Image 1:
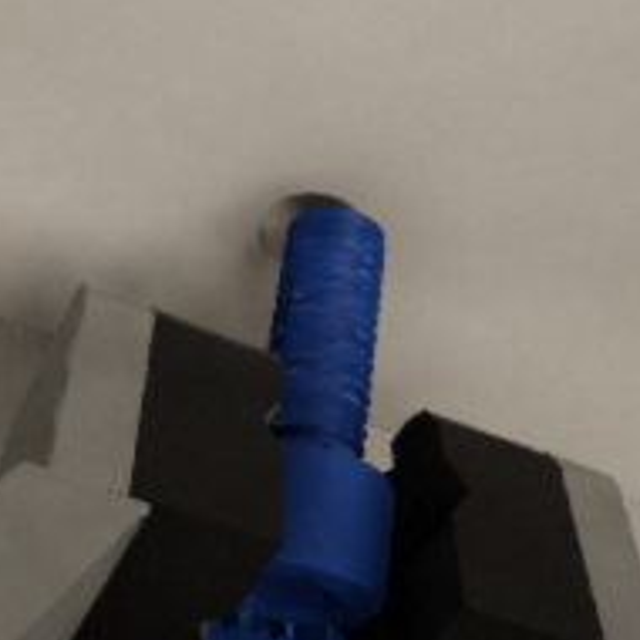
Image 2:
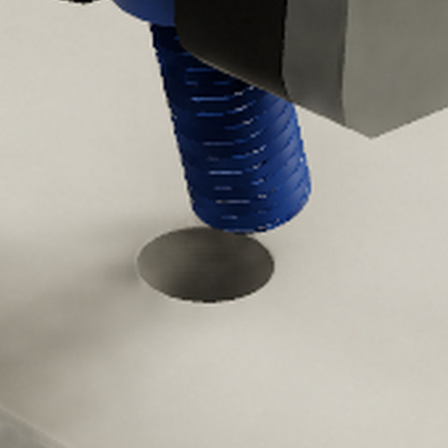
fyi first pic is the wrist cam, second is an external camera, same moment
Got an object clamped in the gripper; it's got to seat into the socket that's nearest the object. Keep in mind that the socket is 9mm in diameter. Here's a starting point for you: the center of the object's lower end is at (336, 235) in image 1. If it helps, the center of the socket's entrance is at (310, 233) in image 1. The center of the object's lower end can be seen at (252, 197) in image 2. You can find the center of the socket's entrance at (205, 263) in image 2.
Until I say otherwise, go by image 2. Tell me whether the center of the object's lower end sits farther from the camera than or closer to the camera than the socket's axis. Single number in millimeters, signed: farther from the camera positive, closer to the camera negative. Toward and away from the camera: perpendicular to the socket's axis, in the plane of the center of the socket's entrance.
2.6

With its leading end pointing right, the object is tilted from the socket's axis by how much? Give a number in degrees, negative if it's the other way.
11

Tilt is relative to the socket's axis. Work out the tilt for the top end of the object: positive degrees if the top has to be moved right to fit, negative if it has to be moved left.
+11°

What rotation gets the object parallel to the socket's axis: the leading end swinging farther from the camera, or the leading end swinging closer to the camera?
closer

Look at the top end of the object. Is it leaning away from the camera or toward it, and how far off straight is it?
Toward the camera, 9 degrees

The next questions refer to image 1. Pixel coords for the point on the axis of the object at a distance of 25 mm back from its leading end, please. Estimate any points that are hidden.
(295, 544)

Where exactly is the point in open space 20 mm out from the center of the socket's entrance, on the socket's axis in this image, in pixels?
(315, 431)

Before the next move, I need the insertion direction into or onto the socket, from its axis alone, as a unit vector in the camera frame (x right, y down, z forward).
[0.03, -0.59, 0.80]

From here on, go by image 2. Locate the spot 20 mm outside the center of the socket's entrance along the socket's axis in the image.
(213, 7)

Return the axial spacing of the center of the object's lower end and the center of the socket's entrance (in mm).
3.7 mm

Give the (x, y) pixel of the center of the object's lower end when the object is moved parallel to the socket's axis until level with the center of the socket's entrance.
(250, 243)

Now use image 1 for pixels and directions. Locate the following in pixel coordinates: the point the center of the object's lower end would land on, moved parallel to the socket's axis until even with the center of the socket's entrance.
(335, 204)

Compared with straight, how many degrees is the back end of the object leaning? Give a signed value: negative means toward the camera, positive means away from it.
+11°
